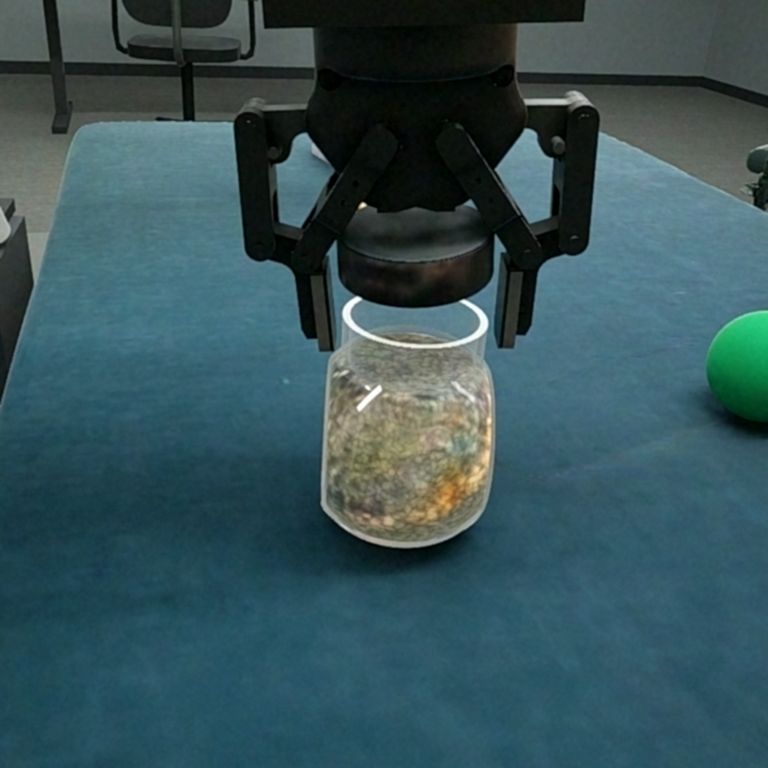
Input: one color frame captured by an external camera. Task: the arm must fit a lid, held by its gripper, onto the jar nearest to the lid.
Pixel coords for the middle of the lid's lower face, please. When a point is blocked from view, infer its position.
[415, 270]
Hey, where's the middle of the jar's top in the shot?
[415, 316]
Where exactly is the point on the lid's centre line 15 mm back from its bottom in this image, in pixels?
[415, 238]
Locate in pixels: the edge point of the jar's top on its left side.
[342, 310]
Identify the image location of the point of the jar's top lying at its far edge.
[417, 288]
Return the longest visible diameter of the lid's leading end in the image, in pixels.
155 px
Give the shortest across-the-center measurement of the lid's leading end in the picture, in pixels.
72 px
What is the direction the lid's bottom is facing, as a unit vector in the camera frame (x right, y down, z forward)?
[0.03, 0.82, 0.57]
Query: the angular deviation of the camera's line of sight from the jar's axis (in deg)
66°
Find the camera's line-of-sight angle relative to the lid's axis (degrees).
63°
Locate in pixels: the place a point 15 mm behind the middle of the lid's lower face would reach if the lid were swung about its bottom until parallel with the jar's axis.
[418, 236]
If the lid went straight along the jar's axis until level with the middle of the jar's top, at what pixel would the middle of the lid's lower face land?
[412, 303]
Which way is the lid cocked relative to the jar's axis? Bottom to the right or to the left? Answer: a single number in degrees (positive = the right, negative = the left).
+5
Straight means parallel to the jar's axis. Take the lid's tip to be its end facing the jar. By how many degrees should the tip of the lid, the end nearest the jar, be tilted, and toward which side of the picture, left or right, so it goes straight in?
5° to the left
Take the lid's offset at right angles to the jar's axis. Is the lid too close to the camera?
No.
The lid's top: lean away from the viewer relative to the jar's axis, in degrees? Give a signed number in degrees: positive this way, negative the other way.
-7
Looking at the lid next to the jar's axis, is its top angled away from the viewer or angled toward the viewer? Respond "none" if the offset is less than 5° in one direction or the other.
toward
